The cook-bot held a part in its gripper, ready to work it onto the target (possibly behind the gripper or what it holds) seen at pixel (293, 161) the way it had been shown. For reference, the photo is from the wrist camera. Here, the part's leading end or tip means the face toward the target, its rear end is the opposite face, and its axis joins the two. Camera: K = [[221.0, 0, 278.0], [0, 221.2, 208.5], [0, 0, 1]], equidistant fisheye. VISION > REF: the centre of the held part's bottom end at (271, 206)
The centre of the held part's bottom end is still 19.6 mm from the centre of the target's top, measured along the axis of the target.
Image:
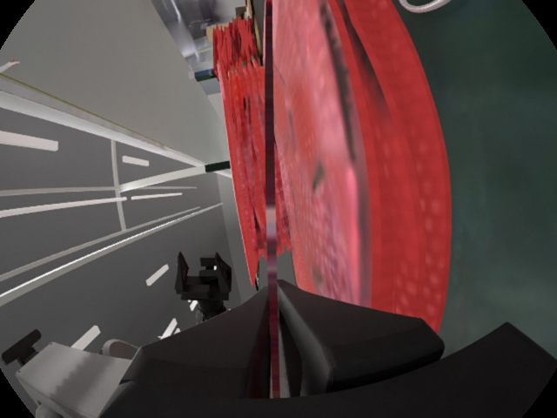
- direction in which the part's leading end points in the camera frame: [1.00, -0.02, 0.05]
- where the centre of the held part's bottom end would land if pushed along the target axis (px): (297, 202)
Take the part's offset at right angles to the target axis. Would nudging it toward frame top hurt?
No
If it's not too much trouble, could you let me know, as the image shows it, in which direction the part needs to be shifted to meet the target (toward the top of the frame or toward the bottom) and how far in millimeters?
Toward the top of the frame, 29.5 mm
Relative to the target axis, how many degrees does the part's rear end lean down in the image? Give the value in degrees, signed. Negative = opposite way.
-8
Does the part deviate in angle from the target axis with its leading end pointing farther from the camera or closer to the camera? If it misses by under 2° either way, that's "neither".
neither
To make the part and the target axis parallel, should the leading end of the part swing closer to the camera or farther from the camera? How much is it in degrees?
1° farther
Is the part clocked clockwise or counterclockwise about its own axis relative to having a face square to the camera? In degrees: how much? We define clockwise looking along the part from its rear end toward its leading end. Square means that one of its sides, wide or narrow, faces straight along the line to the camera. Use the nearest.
2° counterclockwise
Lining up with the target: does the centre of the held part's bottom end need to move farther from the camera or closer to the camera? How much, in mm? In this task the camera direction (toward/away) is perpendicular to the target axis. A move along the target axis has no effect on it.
Hard to tell from this view: somewhere between 16.0 mm closer and 0.0 mm. A closer look or another angle would help.
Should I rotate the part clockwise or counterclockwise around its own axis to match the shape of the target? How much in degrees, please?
7° clockwise
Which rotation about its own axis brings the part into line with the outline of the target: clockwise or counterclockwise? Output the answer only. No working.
clockwise
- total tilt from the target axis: 8°
